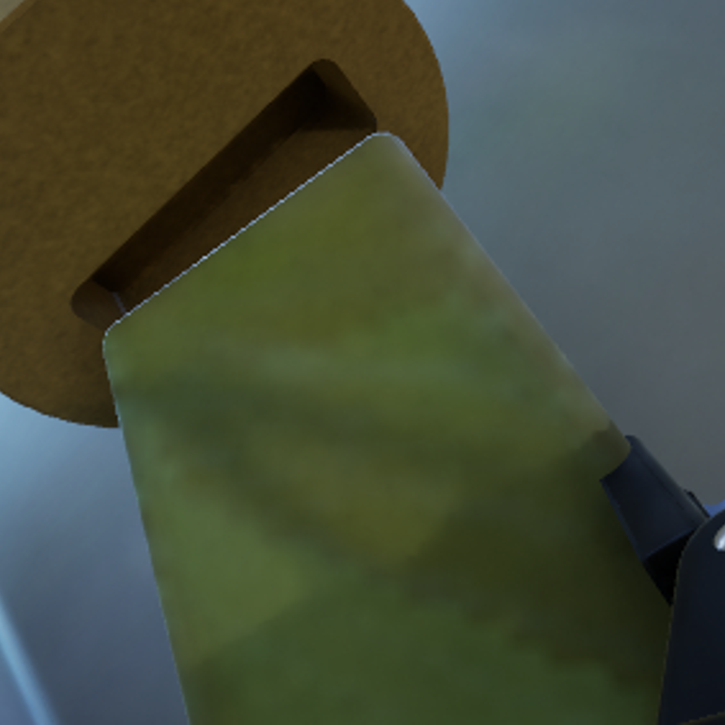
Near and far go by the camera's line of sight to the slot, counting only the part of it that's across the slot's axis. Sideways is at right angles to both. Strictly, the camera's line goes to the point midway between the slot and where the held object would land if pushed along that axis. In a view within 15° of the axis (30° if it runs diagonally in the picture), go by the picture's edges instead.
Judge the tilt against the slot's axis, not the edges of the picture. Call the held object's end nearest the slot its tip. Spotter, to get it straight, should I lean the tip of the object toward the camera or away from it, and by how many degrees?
Away from the camera, 10°

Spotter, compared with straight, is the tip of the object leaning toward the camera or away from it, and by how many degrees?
Toward the camera, 10°

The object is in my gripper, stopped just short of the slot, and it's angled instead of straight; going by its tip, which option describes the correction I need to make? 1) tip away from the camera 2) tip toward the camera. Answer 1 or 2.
1

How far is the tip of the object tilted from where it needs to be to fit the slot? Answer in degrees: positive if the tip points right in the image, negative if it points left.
+11°

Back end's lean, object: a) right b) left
b

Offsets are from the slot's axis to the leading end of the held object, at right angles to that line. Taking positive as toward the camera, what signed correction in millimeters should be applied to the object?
+5 mm
